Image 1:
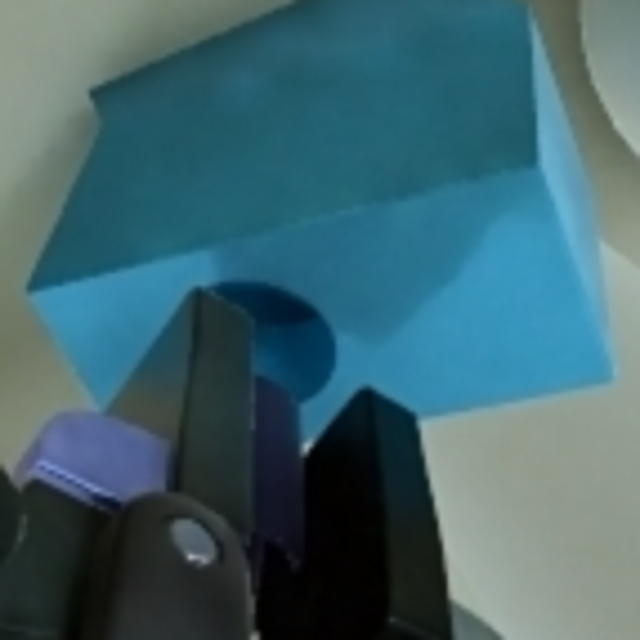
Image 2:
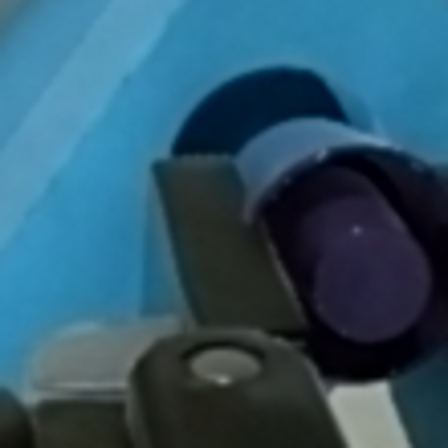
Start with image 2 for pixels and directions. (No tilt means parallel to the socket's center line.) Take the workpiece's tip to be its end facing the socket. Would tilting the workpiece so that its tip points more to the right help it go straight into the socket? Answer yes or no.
no

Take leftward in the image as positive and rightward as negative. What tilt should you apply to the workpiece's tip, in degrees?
2°

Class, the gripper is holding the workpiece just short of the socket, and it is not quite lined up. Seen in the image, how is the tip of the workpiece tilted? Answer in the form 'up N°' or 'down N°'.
up 2°

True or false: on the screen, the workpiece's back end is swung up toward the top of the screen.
False
